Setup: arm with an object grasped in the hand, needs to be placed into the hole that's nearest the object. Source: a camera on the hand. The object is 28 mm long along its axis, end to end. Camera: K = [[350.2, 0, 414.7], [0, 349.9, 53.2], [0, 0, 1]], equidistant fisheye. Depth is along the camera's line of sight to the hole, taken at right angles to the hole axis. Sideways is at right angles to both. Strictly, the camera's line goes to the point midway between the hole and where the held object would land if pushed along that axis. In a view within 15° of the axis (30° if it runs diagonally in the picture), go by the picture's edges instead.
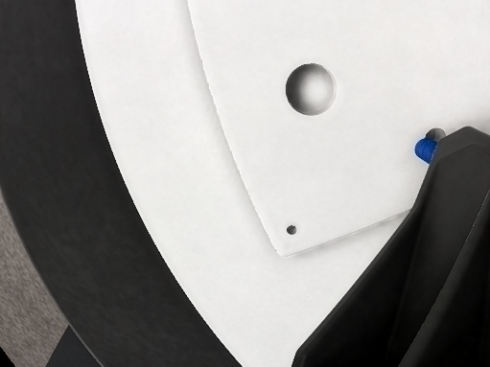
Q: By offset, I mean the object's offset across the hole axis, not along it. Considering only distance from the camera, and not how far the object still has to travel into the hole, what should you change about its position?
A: Move it farther from the camera
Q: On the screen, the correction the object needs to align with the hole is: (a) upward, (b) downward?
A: (a) upward
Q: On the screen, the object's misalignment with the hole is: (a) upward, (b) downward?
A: (b) downward
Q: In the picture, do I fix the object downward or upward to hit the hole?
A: Fix it upward in the picture.
